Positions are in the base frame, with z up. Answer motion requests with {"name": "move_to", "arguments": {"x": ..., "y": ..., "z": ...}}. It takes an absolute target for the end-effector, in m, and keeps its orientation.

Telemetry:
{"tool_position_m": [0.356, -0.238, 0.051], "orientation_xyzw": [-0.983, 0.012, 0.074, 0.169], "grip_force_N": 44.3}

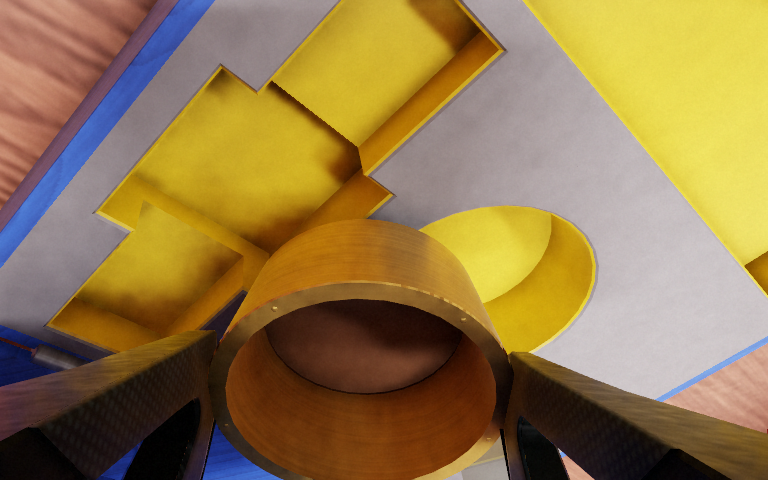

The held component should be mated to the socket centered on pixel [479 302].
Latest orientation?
[-0.983, 0.012, 0.074, 0.169]

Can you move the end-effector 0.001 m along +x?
{"name": "move_to", "arguments": {"x": 0.357, "y": -0.238, "z": 0.051}}

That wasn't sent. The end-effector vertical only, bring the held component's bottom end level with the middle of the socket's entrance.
{"name": "move_to", "arguments": {"x": 0.356, "y": -0.238, "z": 0.045}}
